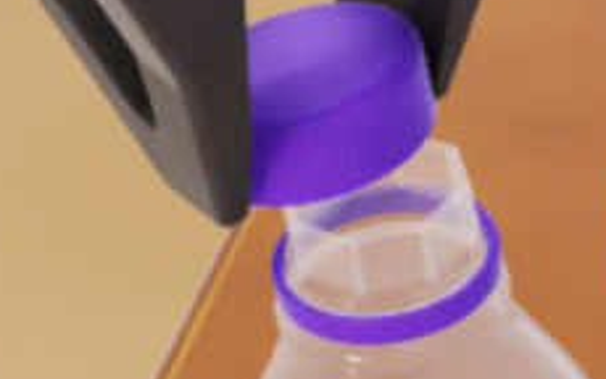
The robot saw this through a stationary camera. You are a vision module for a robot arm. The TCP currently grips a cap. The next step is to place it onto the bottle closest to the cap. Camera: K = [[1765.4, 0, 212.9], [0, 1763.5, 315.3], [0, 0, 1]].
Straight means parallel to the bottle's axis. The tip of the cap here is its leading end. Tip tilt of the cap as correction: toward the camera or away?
As correction, the tip should be tilted 3° away from the camera.

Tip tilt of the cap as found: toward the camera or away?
As found, the tip is tilted 3° toward the camera.

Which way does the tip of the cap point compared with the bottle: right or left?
Right

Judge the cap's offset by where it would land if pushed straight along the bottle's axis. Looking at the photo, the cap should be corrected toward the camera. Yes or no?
Yes

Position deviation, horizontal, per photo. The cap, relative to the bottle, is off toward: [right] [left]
Left

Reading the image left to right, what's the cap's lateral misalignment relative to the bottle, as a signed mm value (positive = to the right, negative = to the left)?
-5.5 mm

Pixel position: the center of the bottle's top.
(373, 185)

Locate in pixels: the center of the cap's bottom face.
(319, 138)

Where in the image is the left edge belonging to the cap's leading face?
(205, 169)

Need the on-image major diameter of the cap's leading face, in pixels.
239 px

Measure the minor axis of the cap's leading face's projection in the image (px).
118 px

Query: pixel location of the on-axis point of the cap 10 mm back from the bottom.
(298, 69)

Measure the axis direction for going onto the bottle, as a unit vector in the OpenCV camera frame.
[0.19, 0.77, 0.61]

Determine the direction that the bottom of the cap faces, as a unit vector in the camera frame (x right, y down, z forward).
[0.29, 0.78, 0.56]

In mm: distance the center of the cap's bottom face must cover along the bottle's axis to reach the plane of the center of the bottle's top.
5.2 mm

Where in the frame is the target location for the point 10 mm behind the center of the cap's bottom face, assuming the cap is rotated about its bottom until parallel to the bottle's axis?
(306, 69)

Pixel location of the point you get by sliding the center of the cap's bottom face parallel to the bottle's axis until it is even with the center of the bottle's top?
(325, 172)
